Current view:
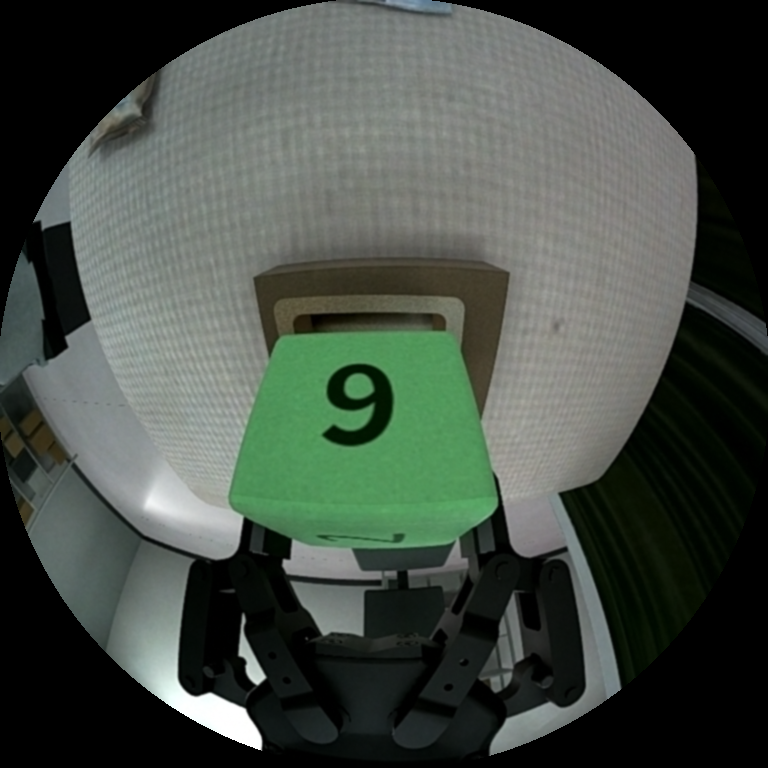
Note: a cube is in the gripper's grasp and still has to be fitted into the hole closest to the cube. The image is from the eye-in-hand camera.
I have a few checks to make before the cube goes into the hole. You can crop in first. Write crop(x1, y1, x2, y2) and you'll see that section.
crop(140, 210, 530, 600)
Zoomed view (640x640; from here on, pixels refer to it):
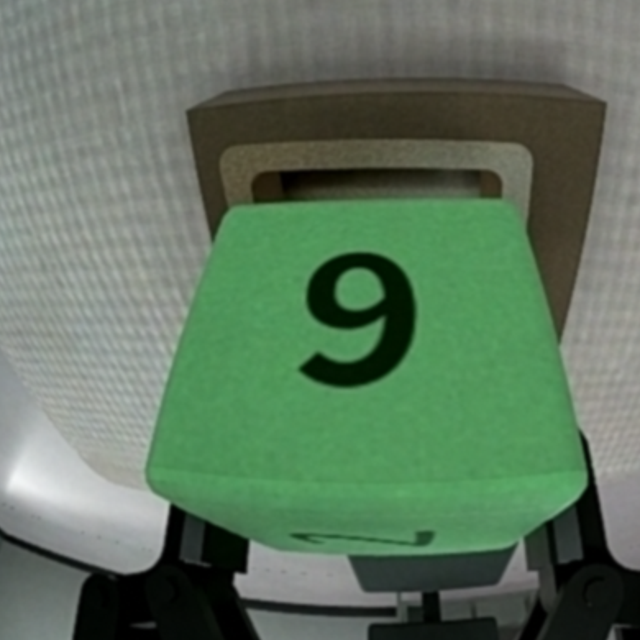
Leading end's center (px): [379, 288]
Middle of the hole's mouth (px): [381, 275]
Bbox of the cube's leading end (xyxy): [227, 191, 520, 353]
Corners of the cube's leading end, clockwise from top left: [227, 203], [520, 191], [487, 348], [287, 353]
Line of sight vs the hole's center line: 32 degrees
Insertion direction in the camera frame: [-0.02, -0.55, 0.83]
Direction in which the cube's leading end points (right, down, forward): [-0.02, -0.76, 0.65]
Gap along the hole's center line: 16 mm
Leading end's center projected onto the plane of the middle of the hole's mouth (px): [380, 260]
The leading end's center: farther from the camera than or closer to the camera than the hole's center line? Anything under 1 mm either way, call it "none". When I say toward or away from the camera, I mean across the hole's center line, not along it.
Closer
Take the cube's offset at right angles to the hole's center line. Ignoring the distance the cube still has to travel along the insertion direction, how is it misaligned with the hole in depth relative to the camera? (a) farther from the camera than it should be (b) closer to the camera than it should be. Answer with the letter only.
b
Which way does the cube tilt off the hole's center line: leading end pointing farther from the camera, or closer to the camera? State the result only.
Closer
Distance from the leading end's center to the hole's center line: 5 mm
